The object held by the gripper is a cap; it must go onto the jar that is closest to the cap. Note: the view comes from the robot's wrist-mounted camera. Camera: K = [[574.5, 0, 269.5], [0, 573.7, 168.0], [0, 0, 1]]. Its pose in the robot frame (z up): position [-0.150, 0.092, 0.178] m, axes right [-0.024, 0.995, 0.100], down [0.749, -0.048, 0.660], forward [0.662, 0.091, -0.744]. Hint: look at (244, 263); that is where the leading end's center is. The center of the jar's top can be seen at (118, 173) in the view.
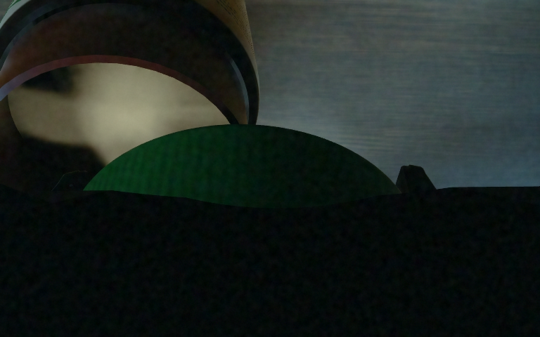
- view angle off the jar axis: 42°
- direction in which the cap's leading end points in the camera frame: [-0.01, -0.65, 0.76]
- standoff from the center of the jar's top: 0.0247 m
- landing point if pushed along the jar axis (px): (237, 178)
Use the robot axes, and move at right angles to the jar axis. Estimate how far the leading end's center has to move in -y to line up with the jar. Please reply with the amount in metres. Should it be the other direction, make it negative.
0.0261
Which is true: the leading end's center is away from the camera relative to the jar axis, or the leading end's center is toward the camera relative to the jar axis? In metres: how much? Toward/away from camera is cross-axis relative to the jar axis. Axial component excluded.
away, 0.0009 m
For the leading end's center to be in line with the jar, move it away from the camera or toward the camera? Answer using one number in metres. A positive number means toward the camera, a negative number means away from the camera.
0.0009
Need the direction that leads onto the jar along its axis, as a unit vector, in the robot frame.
[0.00, 0.00, -1.00]
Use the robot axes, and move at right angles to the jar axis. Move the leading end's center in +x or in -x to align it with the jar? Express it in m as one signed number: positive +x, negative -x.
-0.0035
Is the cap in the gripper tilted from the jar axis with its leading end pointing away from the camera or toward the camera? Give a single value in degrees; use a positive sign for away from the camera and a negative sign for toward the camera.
1
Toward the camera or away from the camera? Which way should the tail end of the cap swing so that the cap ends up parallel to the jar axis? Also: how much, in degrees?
away, 1°
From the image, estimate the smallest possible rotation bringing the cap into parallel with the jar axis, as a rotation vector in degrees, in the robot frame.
[-5, 1, 0]
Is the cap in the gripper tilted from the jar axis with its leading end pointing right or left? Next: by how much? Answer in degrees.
right, 5°
